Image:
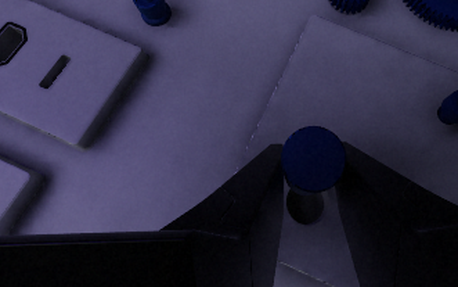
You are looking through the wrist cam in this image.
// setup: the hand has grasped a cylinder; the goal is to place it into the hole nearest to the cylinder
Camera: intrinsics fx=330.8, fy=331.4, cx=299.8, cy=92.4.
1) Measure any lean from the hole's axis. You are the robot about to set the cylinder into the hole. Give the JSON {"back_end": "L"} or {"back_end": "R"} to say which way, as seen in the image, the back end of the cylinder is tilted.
{"back_end": "L"}

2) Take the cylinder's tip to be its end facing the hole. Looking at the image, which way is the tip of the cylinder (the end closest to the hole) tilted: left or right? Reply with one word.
right

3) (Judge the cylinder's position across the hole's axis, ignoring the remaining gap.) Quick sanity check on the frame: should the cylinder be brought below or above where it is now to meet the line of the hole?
Below

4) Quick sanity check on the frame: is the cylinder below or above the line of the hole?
Above

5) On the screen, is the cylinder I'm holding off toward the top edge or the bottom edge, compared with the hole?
top

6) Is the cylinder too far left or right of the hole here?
left

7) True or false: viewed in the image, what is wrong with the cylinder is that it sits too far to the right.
False

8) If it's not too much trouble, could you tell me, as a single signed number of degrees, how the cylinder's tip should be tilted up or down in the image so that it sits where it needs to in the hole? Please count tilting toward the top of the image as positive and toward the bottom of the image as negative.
-3°

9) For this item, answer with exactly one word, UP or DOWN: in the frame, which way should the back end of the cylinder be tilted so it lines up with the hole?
UP

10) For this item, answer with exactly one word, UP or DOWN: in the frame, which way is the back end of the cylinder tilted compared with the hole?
DOWN
